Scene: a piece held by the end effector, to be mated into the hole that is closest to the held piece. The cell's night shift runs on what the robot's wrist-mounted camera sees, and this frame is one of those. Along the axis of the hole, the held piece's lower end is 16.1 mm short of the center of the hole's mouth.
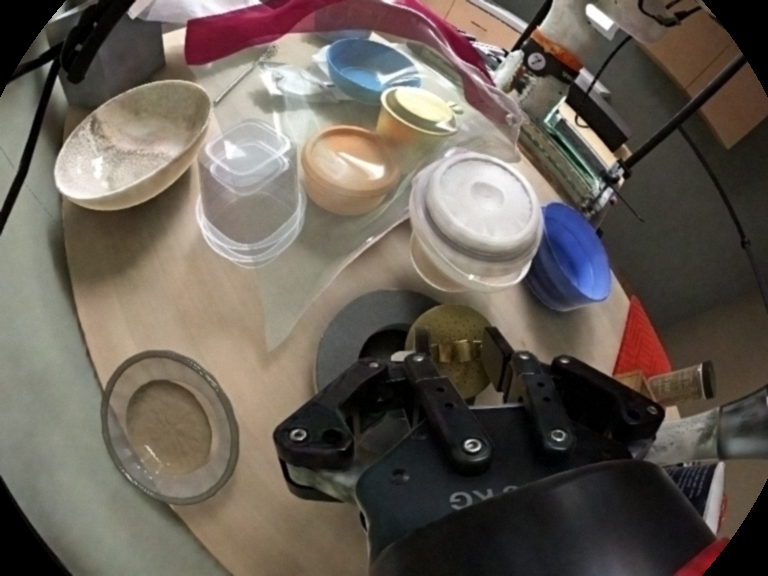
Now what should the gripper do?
Swing the piece's rear end 21° farther from the camera, pivoting on its leading end. Move the piece 1.1 mm down in the image and 26.1 mm closer to the camera. Then slide it straight in.
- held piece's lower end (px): [453, 352]
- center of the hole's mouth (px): [405, 370]
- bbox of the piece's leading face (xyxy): [404, 304, 498, 400]
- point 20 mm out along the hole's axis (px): [419, 366]
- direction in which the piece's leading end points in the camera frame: [0.04, 0.30, 0.95]
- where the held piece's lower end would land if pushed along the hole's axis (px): [440, 356]
